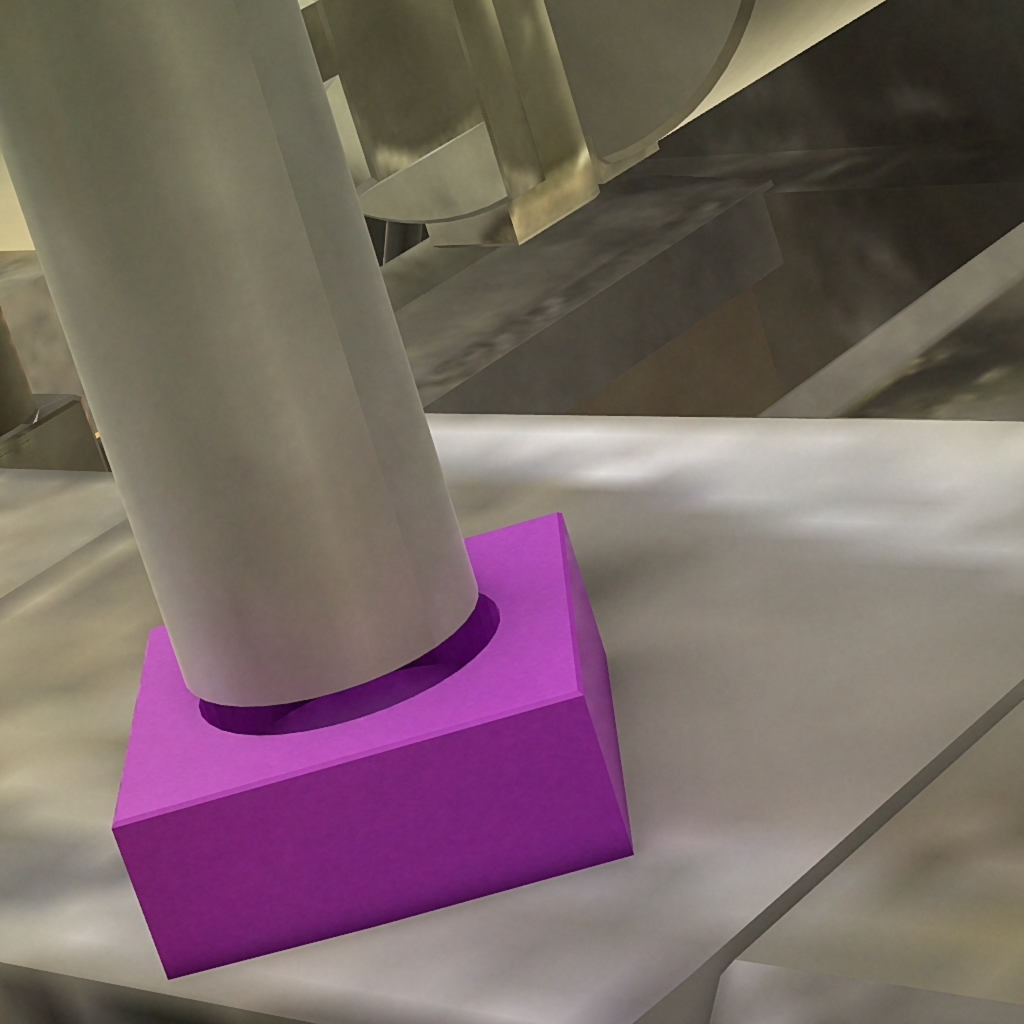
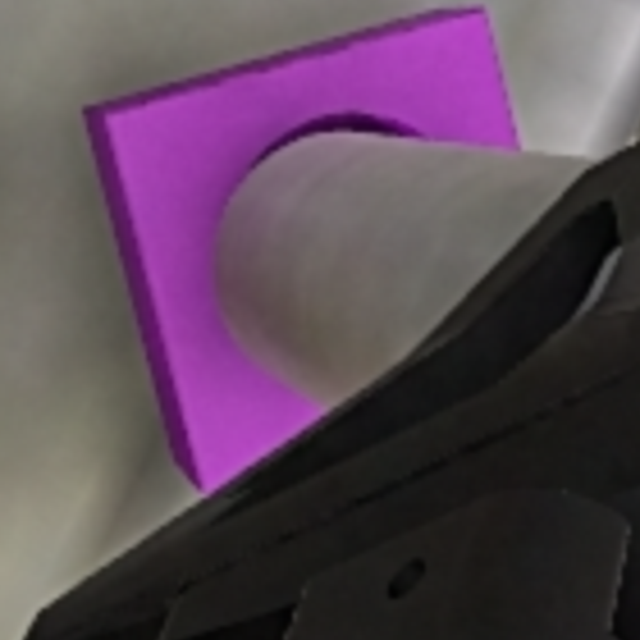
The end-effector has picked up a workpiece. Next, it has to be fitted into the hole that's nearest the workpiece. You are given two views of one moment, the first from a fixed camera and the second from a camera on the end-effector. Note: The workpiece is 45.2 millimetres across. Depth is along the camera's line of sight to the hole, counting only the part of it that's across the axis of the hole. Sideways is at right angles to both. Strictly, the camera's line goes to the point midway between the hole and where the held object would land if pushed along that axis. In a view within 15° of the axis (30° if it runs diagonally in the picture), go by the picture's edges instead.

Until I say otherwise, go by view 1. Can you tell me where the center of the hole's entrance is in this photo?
[349, 658]

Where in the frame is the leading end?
[330, 632]

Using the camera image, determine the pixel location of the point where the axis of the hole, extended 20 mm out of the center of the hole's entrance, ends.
[307, 536]

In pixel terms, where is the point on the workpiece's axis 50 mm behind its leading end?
[229, 321]

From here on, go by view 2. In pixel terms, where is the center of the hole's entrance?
[352, 242]

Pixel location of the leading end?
[339, 262]

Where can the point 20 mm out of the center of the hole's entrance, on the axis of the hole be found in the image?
[387, 256]

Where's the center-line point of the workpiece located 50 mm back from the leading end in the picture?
[439, 296]

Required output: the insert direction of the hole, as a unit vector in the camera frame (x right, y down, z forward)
[-0.33, 0.04, 0.94]

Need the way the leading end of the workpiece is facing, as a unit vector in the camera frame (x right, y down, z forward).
[-0.33, 0.06, 0.94]

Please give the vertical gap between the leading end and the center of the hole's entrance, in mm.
3.3 mm

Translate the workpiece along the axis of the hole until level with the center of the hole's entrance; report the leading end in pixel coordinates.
[334, 259]

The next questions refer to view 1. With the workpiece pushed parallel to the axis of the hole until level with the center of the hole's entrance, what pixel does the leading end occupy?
[337, 651]

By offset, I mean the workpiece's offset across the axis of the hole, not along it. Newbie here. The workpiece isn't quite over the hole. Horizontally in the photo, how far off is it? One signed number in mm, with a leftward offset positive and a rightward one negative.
+1.3 mm

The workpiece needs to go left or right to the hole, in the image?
Right

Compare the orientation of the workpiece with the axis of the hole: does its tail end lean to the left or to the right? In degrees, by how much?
right, 1°

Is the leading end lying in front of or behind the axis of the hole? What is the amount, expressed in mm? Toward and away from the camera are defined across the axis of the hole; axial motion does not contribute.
behind, 4.1 mm

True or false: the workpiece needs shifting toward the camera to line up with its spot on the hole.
True

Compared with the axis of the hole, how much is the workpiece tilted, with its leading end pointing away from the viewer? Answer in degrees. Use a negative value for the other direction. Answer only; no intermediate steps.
+1
